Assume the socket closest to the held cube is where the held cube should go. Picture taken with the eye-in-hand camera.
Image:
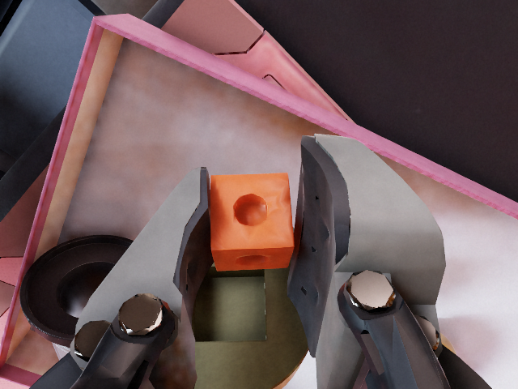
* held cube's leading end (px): x=250, y=235
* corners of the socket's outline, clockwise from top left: x=192, y=266, x=264, y=265, x=266, y=340, x=188, y=342
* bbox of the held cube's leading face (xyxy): [215, 202, 288, 271]
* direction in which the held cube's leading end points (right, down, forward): [-0.02, 0.40, 0.92]
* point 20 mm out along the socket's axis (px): x=223, y=283
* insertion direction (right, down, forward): [0.00, 0.47, 0.88]
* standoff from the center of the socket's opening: 2.16 cm
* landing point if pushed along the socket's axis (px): x=252, y=261
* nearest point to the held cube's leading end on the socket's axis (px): x=222, y=281
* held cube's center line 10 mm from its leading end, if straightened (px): x=250, y=220
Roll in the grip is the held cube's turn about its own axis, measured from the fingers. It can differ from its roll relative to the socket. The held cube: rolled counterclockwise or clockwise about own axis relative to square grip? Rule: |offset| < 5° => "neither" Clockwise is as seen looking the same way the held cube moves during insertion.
neither
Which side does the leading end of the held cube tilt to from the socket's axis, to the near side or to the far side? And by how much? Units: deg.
5° to the far side
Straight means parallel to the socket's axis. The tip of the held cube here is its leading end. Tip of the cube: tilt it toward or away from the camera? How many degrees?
Toward, 5°
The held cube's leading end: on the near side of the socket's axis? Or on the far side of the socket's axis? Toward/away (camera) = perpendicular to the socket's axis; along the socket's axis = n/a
far side
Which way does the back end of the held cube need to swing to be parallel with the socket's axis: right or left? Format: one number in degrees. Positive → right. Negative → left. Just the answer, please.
-1
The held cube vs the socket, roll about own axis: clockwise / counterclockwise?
counterclockwise
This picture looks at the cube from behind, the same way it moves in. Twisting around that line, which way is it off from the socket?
Counterclockwise.
